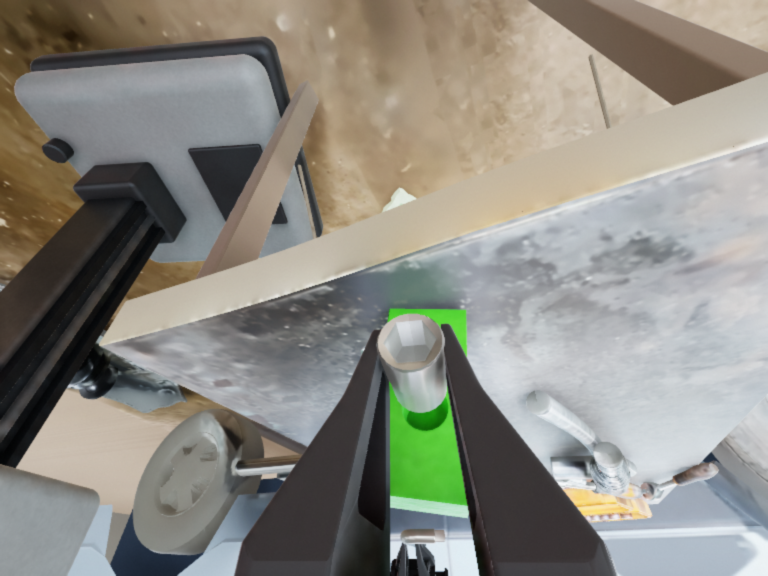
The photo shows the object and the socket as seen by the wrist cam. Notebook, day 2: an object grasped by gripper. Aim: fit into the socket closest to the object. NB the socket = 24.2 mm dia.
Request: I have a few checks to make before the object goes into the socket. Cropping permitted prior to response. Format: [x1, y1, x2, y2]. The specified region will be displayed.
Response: [290, 270, 510, 490]
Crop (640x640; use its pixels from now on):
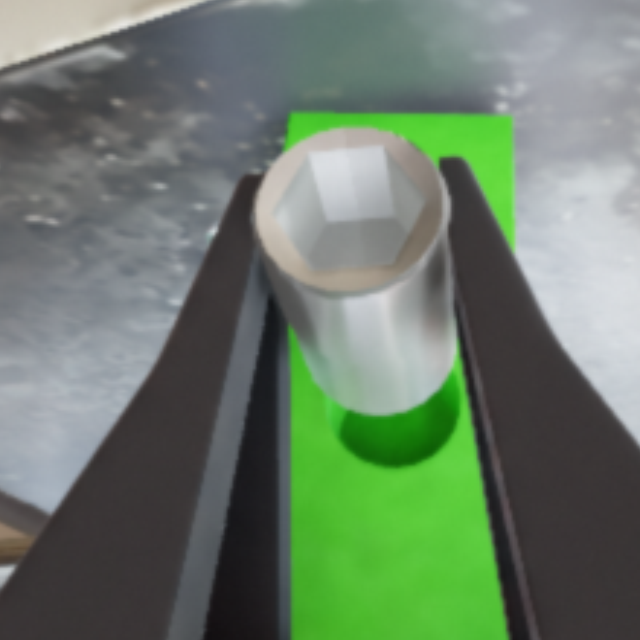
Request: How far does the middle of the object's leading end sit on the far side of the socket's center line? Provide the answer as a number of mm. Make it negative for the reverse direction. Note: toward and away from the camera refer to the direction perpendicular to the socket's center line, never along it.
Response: -7.1
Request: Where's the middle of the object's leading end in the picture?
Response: (379, 340)
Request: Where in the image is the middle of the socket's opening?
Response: (392, 397)
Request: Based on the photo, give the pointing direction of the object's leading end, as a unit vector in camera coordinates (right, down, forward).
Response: [0.18, 0.63, 0.76]
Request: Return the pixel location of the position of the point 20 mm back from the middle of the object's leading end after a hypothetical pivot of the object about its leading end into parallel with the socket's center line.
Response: (367, 275)
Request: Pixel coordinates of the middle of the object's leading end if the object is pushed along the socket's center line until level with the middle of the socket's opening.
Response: (398, 437)
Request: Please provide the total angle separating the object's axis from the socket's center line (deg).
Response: 1 degree
